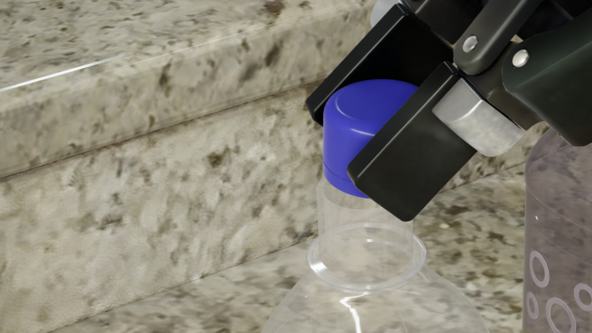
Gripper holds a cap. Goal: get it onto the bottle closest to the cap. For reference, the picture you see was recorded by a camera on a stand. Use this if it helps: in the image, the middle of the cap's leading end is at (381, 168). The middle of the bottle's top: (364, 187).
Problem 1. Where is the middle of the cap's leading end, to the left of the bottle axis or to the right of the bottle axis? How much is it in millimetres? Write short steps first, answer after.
Leading end at (381, 168), bottle at (364, 187)
Gap along the axis ≈ 8.5 mm
Pushed straight on, it lands at (381, 197)
Its miss has a component of 17.3 px right
Scale that way ≈ 3.83 px/mm
Offset = 17.3 / 3.83 = 4.5 mm
Answer: 4.5 mm right

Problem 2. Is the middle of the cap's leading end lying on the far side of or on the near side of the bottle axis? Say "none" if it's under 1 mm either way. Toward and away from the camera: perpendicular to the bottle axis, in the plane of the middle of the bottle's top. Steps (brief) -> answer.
Leading end at (381, 168), bottle at (364, 187)
Gap along the axis ≈ 8.5 mm
Pushed straight on, it lands at (381, 197)
Its miss has a component of 9.6 px to the near side
Scale that way ≈ 1.96 px/mm
Offset = 9.6 / 1.96 = 4.9 mm
Answer: Near side

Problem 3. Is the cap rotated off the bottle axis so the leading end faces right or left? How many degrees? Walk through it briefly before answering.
Leading end at (381, 168)
10 mm back along its center line: (380, 135)
If it were straight, that would be at (380, 134)
The difference has a component of 0.7 px right
At about 3.94 px/mm, that's 0.7 / 3.94 = 0.2 mm
Its tail end leans asin(0.2 / 10) = 1° that way, so its leading end points left
Answer: 1 degree left

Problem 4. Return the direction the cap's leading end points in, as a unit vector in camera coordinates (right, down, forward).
[0.03, 0.85, 0.52]

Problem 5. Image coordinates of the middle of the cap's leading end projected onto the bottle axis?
(363, 159)
